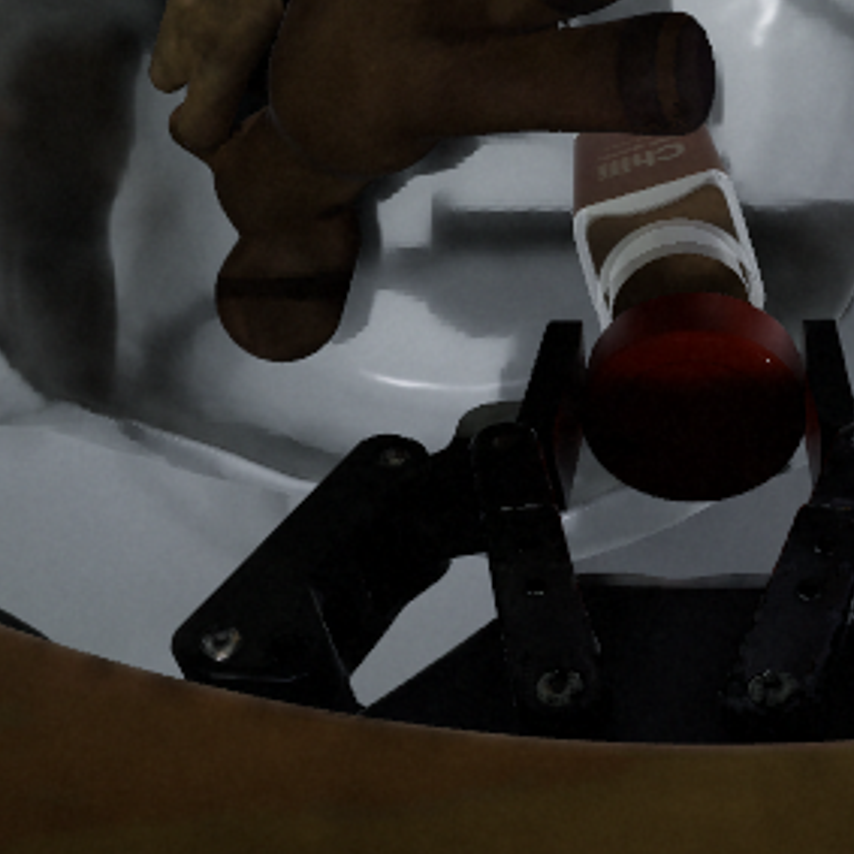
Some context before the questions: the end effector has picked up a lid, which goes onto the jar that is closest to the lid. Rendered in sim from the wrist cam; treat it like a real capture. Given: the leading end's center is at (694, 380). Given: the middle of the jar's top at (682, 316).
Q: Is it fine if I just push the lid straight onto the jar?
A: Not yet. Tilt the lid's tail end 8° right and 3° closer to the camera, pivoting on its leading end. Then guide it straight on.
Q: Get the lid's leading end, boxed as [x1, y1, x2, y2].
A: [587, 290, 802, 460]
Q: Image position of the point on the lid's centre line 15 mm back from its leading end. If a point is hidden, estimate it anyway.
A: (692, 425)
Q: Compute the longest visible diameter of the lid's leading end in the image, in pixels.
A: 216 px
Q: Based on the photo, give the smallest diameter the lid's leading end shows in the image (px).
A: 169 px
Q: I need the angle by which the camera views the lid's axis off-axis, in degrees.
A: 36°
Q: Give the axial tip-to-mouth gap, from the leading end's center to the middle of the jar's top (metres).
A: 0.030 m
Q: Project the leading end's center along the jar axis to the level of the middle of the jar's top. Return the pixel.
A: (681, 315)
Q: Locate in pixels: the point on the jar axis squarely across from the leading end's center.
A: (696, 381)
